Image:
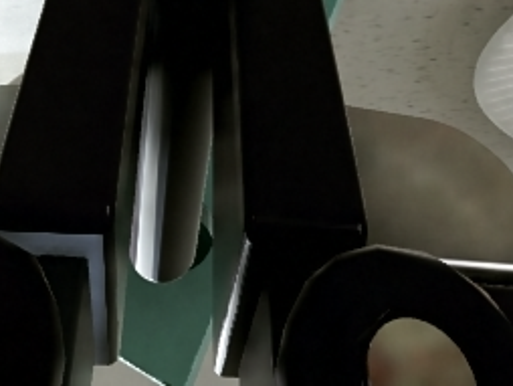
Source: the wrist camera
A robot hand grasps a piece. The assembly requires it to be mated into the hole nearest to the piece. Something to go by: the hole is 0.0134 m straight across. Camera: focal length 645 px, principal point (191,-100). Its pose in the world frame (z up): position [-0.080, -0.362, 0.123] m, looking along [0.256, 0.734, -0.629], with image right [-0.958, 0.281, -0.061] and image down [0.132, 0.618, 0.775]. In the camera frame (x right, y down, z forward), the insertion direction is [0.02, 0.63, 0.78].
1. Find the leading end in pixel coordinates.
(162,252)

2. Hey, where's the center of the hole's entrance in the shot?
(177,230)

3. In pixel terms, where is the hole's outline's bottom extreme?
(177,272)

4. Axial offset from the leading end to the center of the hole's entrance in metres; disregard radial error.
Unclear from nearly end-on: roughly 0.0100 to 0.0240 m. A look from the side would settle it.

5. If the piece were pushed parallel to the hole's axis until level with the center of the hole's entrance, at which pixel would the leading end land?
(166,268)

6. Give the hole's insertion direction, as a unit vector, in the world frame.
[0.26, 0.97, 0.00]

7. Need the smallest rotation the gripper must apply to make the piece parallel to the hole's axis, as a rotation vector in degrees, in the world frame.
[-14, 4, 4]

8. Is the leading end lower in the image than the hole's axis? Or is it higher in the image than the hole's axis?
Lower

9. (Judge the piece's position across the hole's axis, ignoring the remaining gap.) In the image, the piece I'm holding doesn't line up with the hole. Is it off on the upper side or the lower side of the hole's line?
lower

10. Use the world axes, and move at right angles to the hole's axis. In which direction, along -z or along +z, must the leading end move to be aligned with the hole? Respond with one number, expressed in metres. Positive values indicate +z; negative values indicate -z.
-0.0062

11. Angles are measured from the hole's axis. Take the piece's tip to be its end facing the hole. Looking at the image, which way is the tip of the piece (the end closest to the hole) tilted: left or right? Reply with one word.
left

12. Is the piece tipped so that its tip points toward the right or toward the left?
Its tip points toward the left.

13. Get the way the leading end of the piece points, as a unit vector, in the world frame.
[0.32, 0.92, 0.24]

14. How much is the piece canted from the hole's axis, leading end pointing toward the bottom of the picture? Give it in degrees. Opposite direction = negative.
14

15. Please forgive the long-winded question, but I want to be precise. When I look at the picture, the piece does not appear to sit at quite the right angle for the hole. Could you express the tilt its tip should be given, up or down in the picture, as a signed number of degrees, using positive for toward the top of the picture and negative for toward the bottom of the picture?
+14°

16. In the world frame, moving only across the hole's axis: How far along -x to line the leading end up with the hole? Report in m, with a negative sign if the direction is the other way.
0.0014
